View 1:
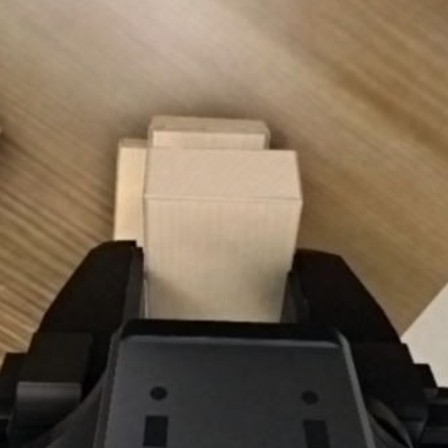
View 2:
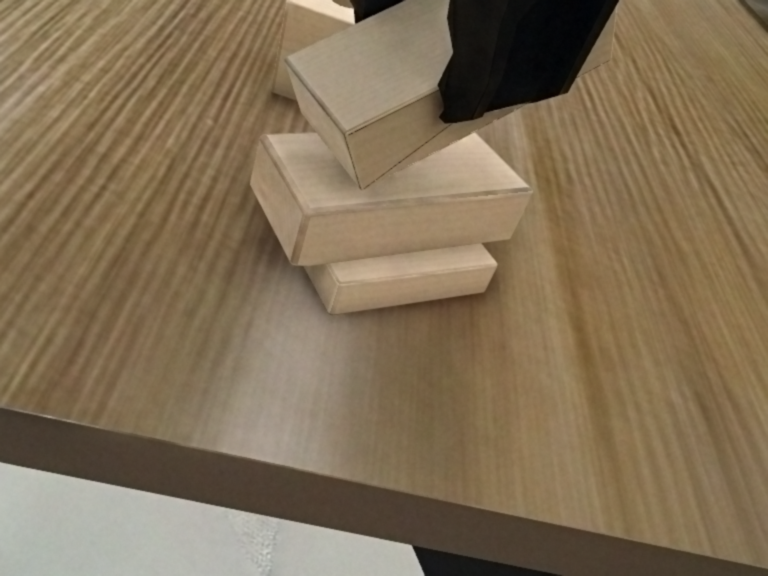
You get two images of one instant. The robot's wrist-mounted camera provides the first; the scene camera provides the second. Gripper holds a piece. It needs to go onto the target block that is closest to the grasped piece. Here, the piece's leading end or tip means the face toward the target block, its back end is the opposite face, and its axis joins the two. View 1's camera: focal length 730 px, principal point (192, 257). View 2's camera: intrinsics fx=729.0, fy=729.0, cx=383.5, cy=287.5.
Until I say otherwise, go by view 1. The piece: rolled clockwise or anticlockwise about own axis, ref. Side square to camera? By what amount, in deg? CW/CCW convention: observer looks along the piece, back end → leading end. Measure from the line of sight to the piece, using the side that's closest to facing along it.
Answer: Clockwise, 3.1 degrees

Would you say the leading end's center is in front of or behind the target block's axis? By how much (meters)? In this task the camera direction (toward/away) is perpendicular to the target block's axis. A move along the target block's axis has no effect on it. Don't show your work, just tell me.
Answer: In front, 0.005 m

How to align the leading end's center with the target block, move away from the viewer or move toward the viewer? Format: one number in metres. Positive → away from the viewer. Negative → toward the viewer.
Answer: +0.005

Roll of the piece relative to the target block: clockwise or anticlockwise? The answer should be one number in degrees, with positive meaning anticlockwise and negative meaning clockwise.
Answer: +1.0

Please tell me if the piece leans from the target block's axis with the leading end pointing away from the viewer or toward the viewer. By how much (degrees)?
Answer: Toward, 27.7 degrees

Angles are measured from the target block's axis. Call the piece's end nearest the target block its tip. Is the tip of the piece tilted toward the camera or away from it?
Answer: toward

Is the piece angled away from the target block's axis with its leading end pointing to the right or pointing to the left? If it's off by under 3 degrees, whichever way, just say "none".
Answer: none

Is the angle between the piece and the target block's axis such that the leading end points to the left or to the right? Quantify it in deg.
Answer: Right, 1.4 degrees

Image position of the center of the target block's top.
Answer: (203, 247)

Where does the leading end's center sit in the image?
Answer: (215, 253)

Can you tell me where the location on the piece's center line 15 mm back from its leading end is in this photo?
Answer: (216, 305)

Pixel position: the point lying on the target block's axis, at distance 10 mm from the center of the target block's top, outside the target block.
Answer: (203, 261)

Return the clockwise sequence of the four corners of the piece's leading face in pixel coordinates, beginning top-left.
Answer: (147, 144), (296, 147), (267, 336), (153, 334)

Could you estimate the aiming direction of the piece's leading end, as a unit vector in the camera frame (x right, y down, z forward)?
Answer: [0.01, -0.73, 0.68]

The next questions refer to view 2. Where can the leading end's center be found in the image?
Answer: (453, 88)

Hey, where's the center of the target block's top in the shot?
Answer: (401, 162)

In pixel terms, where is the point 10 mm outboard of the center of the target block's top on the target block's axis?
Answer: (413, 124)

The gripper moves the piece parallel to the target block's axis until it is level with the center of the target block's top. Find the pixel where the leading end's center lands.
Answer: (425, 166)

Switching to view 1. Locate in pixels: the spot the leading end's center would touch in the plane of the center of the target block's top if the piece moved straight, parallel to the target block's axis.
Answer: (213, 227)

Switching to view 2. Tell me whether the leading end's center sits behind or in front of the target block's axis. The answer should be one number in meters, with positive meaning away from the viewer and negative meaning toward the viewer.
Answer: +0.002

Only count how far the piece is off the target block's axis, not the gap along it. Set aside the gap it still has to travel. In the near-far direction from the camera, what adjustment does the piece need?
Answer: Move it nearer the camera.

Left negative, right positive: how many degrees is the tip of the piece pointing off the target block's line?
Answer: 20.2°

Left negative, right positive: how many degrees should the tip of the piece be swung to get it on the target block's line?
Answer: -20.2°

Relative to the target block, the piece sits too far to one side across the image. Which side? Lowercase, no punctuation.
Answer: right

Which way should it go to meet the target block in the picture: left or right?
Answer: Left
